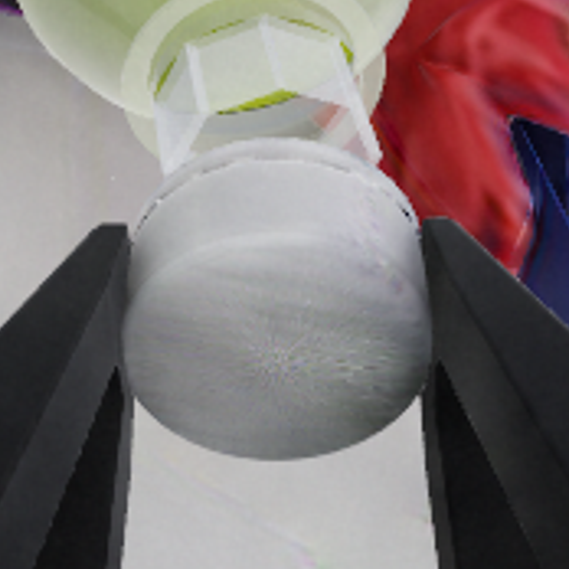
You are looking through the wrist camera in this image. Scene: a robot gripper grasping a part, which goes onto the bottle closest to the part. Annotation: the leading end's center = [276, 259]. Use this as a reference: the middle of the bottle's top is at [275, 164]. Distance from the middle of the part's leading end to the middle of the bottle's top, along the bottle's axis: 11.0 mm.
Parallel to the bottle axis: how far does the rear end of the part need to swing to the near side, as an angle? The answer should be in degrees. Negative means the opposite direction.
-11
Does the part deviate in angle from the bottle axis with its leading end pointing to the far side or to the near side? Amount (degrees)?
11° to the far side
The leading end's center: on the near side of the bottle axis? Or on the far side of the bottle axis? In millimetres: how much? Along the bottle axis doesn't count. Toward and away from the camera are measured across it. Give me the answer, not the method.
3.0 mm to the far side
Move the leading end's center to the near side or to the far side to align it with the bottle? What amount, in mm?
3.0 mm to the near side
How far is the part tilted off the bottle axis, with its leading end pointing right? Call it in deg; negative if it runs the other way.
8
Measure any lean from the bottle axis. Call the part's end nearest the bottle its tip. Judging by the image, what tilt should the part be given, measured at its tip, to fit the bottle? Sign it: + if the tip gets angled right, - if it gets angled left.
-8°
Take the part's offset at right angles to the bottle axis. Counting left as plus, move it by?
-2.3 mm
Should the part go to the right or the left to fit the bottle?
It should go to the right.
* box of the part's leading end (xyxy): [131, 137, 422, 364]
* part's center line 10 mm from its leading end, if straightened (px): [293, 332]
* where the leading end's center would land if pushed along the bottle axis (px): [259, 187]
